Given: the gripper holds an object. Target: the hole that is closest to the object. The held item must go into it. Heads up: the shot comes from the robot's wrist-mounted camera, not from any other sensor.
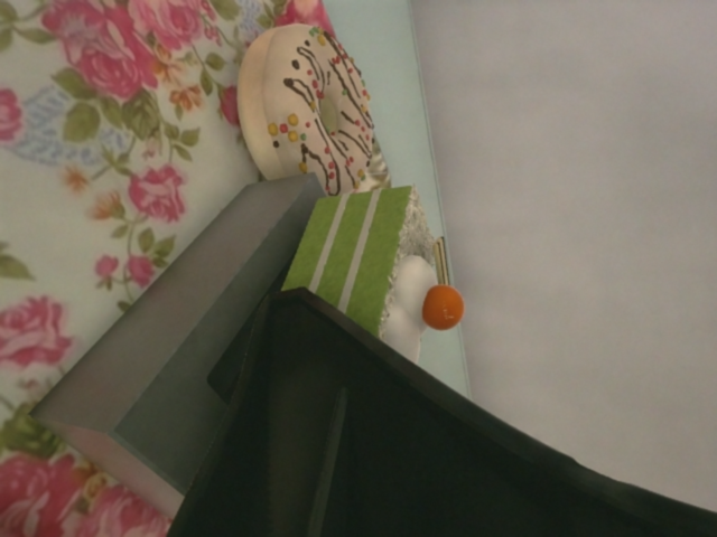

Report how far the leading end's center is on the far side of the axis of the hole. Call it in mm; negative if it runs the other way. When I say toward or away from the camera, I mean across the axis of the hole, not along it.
-3.4

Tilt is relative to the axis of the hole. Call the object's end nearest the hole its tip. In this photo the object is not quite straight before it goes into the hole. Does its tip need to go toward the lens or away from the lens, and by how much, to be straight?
Away from the lens, 6.0°

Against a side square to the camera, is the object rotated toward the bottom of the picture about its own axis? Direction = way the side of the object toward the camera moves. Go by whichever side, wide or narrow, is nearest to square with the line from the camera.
No

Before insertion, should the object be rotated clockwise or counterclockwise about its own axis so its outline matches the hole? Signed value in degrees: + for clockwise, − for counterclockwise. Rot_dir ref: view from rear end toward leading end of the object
+10.3

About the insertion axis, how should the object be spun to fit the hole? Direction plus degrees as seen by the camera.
CW 10.3°

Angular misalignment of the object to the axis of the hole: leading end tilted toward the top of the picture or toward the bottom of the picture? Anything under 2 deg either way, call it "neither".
neither

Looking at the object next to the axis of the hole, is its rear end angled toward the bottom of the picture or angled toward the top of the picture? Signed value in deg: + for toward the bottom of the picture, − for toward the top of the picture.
-0.3
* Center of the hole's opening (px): (292, 324)
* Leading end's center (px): (307, 304)
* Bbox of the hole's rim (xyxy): [204, 221, 350, 447]
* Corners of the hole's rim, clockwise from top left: (315, 221), (350, 287), (265, 447), (204, 380)
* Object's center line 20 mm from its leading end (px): (369, 303)
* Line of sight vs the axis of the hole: 51.3 deg
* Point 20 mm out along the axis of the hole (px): (347, 325)
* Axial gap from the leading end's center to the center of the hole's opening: 8.1 mm
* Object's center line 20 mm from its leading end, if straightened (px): (365, 303)
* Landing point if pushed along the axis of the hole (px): (286, 304)
